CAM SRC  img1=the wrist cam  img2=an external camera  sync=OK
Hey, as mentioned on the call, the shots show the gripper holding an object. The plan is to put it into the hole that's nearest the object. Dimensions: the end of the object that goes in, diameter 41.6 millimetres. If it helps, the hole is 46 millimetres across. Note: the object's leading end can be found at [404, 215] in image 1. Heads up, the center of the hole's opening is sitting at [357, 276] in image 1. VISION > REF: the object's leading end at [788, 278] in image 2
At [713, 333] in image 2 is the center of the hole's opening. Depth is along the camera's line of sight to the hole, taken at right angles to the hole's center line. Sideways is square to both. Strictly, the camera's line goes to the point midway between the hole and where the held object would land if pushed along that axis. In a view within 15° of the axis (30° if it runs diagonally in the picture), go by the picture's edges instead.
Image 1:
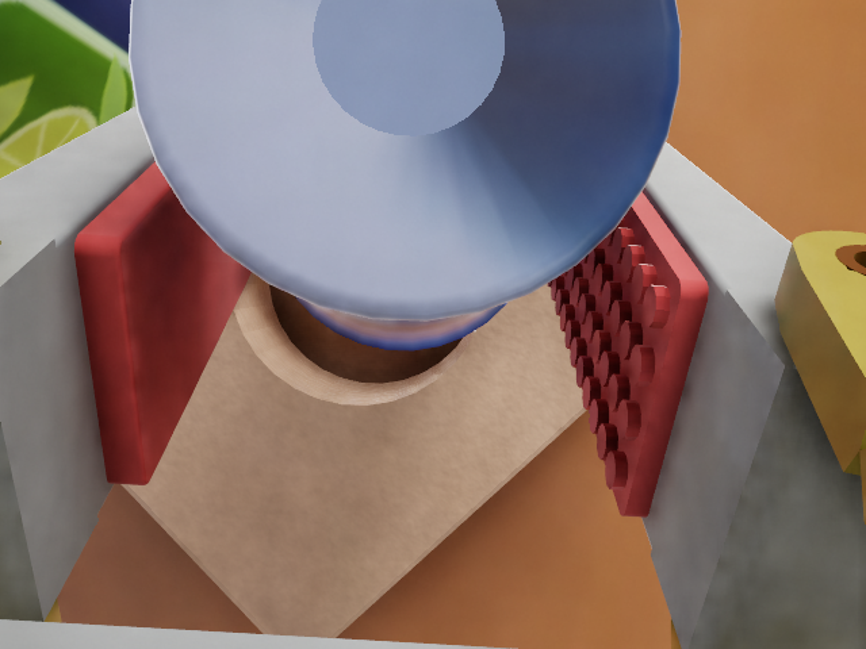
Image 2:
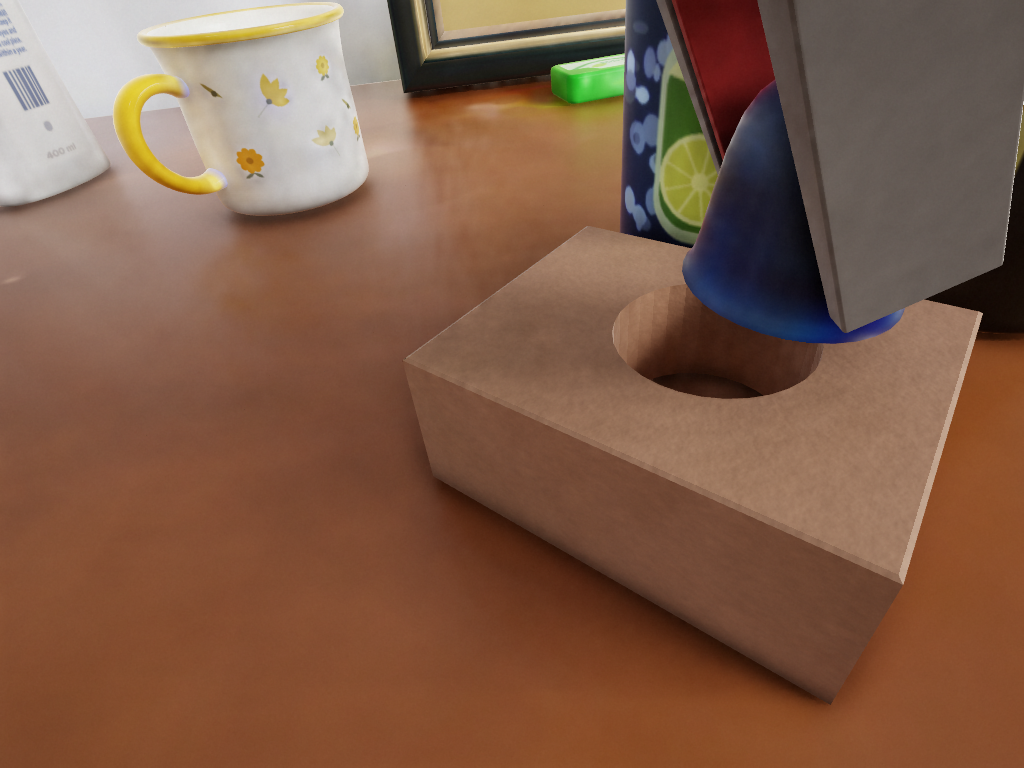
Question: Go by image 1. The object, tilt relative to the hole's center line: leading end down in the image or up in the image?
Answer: Down

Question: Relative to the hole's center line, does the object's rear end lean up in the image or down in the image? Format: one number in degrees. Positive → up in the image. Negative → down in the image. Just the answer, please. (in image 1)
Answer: 4

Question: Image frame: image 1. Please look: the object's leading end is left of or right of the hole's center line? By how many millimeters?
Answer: 9.4 mm right
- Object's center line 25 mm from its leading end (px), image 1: [405, 184]

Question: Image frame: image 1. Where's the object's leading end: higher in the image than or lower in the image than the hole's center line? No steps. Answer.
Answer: Higher

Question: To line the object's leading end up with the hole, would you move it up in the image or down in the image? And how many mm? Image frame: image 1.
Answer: 9.3 mm down
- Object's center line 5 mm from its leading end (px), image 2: [796, 256]
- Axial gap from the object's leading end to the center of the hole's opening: 17.6 mm
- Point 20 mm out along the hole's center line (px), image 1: [341, 275]
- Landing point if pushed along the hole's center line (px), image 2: [771, 349]
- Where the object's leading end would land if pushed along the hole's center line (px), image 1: [410, 223]
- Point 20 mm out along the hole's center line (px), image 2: [725, 254]

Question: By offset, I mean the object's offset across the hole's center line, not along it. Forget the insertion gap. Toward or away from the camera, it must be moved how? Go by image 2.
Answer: Away from the camera

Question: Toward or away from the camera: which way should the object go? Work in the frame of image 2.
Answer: Away from the camera
